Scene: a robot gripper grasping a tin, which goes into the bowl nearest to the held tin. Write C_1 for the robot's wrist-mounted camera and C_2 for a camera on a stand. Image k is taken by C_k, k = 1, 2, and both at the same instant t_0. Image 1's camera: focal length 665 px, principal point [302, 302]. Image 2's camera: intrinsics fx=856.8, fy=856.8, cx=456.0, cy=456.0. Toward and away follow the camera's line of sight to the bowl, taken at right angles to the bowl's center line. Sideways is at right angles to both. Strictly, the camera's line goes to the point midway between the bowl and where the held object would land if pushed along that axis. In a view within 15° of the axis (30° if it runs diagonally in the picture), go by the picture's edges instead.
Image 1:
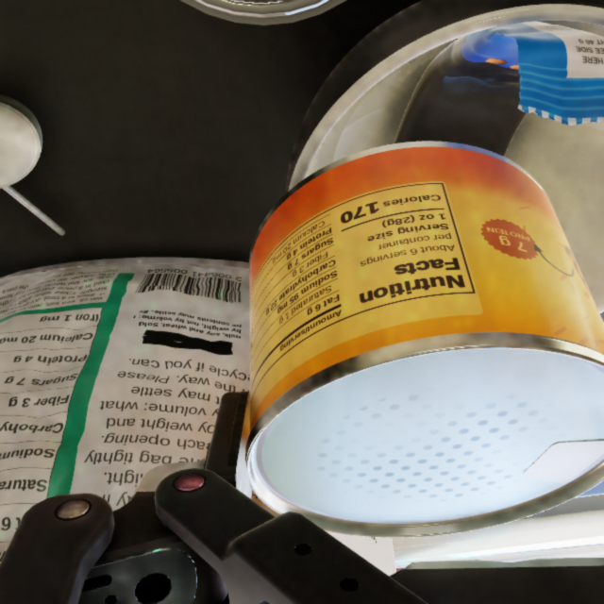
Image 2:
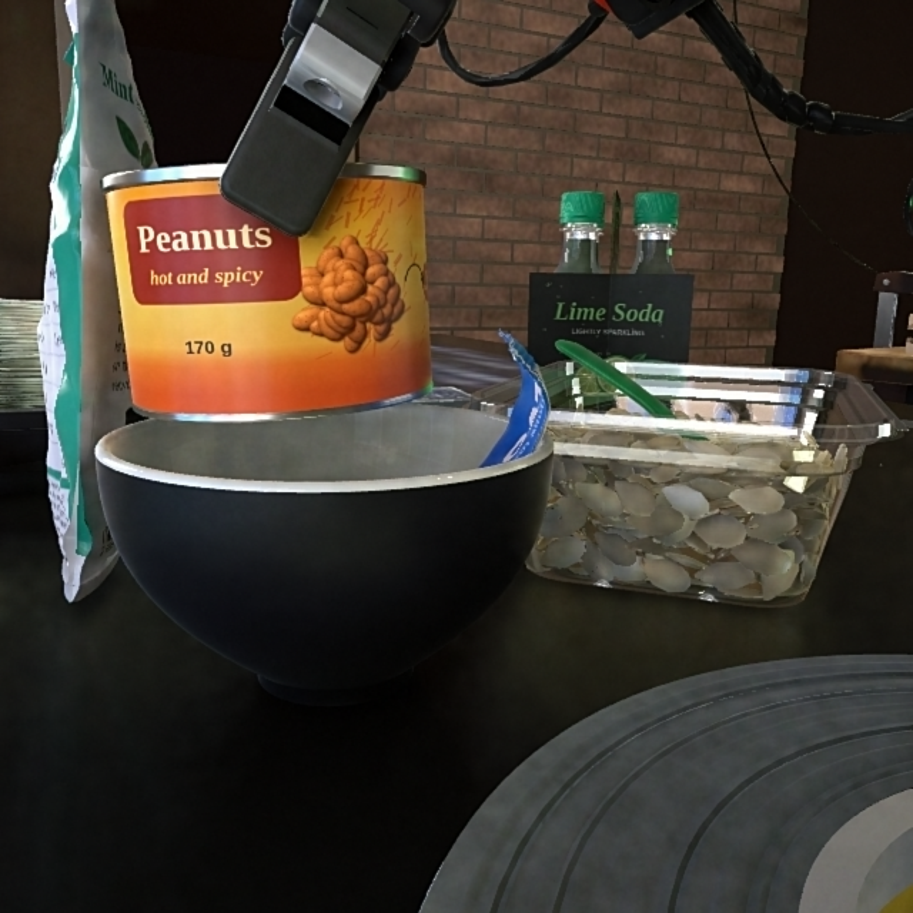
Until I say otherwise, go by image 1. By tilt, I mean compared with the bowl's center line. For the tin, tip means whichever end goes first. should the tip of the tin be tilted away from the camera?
yes
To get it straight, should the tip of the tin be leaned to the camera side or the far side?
Lean it 3.4° to the far side.
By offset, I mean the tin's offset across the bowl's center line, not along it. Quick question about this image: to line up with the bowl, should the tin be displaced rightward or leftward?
It should be displaced rightward.
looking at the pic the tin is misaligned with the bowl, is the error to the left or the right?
to the left
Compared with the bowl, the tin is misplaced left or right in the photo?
Left
